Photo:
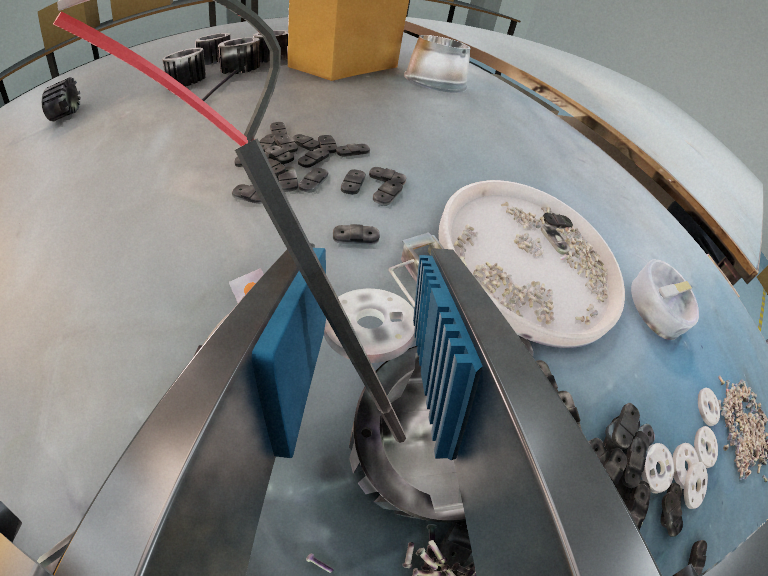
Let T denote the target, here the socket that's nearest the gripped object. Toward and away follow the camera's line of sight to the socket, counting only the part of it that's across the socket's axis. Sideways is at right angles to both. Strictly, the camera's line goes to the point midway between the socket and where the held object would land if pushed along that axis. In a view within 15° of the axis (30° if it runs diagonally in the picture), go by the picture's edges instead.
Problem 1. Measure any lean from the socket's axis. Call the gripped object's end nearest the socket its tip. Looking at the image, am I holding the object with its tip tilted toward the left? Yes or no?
No

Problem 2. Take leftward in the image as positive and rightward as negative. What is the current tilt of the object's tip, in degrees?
-11°

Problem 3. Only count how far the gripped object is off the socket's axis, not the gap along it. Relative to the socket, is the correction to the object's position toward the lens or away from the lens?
Toward the lens

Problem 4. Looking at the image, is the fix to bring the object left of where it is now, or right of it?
The fix is to bring it right.

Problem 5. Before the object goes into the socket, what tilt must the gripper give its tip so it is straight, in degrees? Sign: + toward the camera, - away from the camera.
-10°

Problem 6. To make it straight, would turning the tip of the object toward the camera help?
No

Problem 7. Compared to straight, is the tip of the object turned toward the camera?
Yes
